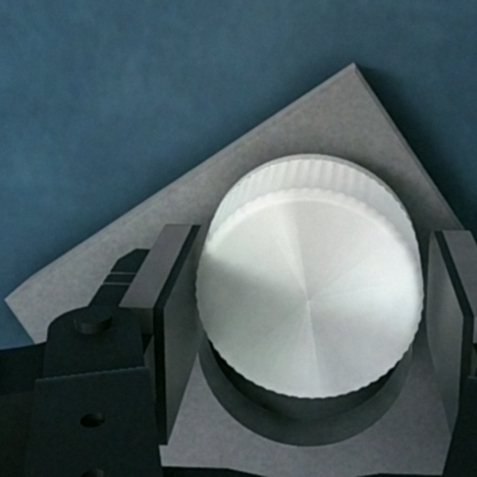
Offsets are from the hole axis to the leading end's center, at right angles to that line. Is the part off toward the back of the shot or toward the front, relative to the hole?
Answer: Toward the front
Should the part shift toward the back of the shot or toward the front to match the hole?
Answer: Toward the back
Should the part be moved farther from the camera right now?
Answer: Yes
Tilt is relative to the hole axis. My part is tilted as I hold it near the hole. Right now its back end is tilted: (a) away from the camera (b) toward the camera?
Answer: a
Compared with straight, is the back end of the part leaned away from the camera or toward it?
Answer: Away from the camera
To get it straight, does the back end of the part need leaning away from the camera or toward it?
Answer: Toward the camera
